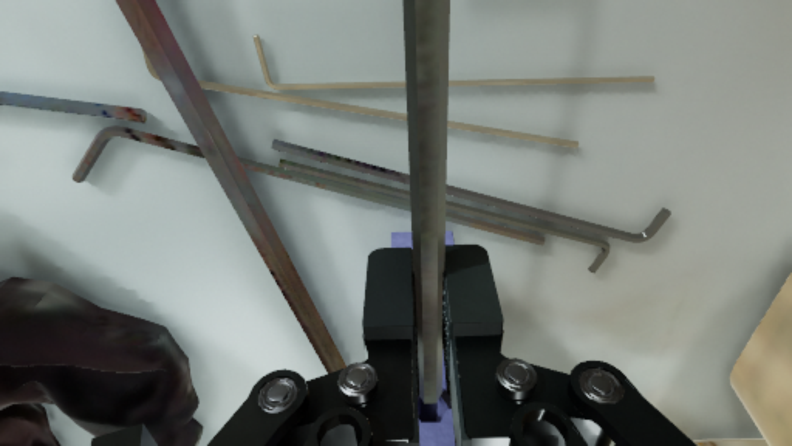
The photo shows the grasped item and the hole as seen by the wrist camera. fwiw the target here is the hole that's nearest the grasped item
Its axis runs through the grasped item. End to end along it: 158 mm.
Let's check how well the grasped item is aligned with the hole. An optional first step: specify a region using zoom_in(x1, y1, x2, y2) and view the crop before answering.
zoom_in(350, 286, 510, 446)
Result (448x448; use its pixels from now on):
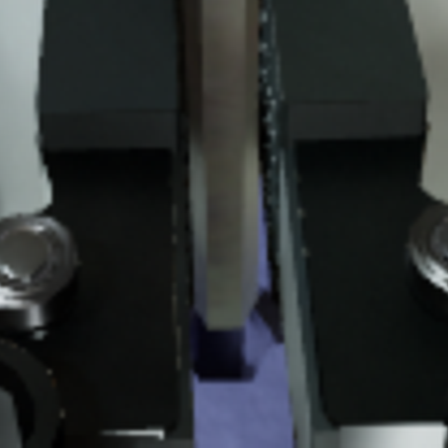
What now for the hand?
Tilt the grasped item's rear end 4° to the far side, pivoting on its leading end. Then slide it straight in.
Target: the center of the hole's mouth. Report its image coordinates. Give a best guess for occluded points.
(223, 338)
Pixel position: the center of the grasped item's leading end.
(223, 304)
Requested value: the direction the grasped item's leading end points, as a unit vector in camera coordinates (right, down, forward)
[0.05, 0.77, 0.63]
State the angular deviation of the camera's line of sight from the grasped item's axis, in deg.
31
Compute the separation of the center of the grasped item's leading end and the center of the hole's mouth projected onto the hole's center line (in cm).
0.43
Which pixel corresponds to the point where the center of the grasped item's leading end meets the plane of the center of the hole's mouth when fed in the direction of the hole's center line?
(222, 337)
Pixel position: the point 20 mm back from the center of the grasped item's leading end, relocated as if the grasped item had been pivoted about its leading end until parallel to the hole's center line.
(228, 128)
